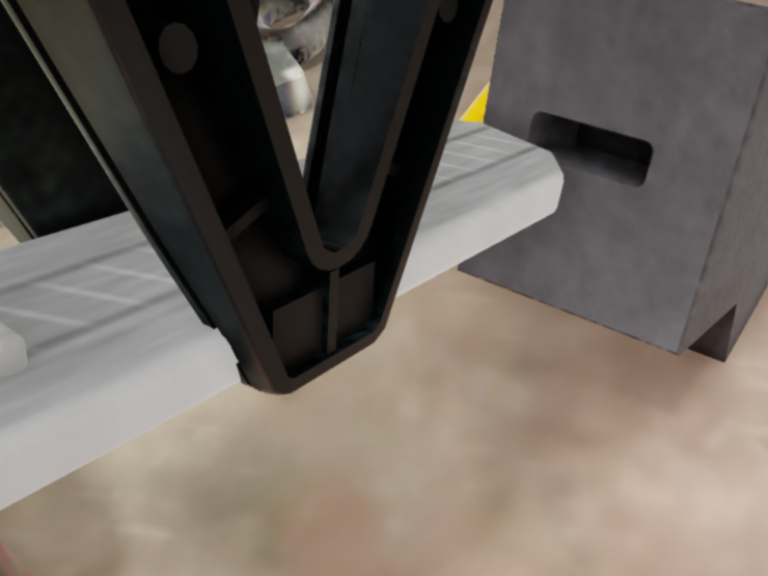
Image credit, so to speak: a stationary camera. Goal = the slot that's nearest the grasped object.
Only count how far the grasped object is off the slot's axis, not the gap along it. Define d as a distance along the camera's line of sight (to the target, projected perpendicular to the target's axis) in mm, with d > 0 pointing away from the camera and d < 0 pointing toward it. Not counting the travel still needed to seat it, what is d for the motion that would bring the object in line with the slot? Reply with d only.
2
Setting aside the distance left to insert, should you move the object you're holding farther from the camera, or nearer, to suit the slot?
Farther
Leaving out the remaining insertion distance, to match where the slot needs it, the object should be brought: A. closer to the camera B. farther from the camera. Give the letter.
B
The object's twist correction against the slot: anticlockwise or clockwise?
The twist correction is anticlockwise.
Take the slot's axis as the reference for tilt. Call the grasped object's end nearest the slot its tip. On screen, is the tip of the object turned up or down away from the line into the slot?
up
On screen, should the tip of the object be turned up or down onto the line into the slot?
down
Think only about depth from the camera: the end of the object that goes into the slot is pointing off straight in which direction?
Toward the camera
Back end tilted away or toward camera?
away
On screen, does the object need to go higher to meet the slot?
No
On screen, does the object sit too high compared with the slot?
Yes
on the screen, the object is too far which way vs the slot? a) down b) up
b
